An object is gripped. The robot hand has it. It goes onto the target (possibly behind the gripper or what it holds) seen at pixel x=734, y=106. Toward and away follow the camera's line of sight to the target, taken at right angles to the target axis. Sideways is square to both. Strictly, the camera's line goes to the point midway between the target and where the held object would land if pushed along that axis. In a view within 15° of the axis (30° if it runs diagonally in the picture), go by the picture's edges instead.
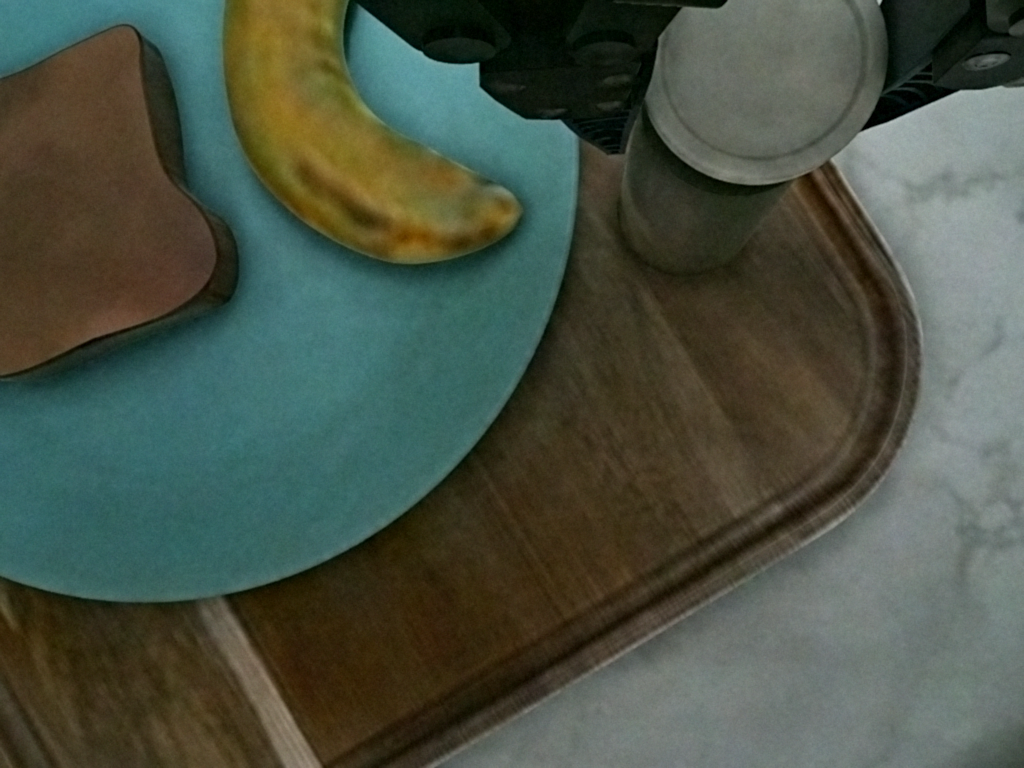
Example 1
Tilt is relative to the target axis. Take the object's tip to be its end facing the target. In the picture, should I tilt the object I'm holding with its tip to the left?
No

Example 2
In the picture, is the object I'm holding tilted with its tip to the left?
Yes

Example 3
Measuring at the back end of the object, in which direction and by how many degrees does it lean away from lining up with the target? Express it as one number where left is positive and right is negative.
-2.0°

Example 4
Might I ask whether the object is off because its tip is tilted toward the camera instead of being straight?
No

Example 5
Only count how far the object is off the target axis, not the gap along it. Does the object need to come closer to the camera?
No.

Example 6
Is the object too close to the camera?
Yes.

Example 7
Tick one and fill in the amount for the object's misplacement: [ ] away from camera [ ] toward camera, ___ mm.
Toward camera, 2.6 mm
